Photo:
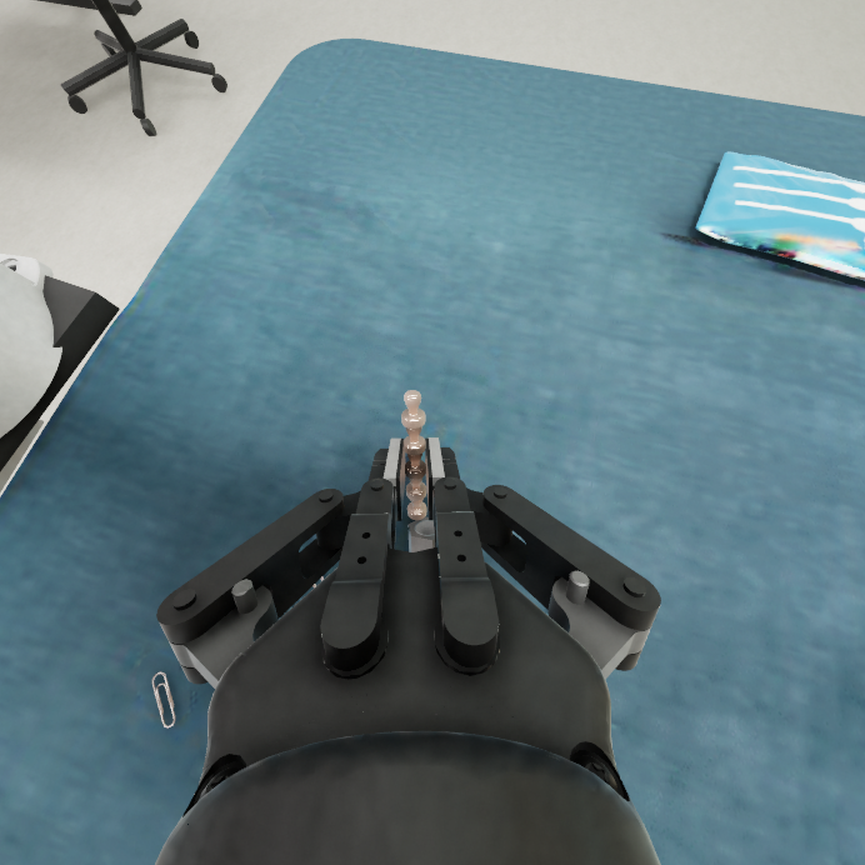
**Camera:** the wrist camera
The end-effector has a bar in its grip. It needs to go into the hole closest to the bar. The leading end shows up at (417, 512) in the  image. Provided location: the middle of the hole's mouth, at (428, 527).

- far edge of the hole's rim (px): (427, 520)
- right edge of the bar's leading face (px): (426, 512)
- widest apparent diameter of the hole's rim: 24 px
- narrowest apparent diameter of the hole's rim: 14 px
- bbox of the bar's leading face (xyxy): [407, 505, 426, 520]
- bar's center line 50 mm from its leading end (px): (414, 445)
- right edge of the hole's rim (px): (440, 527)
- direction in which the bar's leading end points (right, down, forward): [0.01, 0.82, 0.57]
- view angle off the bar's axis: 39 degrees
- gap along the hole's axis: 0.0064 m
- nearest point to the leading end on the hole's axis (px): (427, 517)
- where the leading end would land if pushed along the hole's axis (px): (417, 522)
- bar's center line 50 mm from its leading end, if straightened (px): (414, 428)
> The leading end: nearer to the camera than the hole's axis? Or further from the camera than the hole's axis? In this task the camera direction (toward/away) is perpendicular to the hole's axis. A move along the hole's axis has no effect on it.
further
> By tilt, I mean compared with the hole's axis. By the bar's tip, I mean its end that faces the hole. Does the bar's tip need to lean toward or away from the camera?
It needs to lean toward the camera.
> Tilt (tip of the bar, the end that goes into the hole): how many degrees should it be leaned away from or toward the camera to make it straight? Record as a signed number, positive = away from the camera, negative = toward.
-21°
